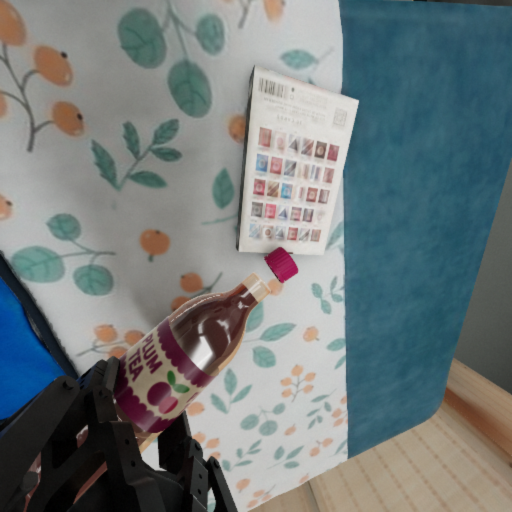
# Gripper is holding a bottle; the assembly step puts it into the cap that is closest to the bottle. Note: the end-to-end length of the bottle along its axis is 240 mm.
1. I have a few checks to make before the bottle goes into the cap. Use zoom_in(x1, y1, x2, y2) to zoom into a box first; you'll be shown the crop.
zoom_in(170, 250, 290, 370)
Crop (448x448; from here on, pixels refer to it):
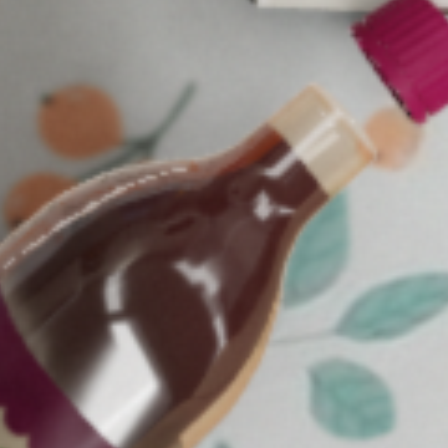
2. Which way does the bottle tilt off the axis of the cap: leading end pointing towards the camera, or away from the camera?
Away
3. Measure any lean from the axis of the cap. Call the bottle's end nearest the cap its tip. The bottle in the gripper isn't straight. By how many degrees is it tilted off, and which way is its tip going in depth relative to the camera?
13°, tip away from the camera
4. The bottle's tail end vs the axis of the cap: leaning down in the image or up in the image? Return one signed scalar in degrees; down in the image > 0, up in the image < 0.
7
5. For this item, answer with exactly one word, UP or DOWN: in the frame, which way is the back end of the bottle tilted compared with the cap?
DOWN
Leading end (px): (343, 119)
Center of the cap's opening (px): (382, 76)
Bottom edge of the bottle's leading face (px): (376, 157)
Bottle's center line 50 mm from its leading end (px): (191, 260)
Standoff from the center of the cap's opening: 14.7 mm
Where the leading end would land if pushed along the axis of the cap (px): (389, 86)
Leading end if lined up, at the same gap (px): (336, 110)
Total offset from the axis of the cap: 3.6 mm
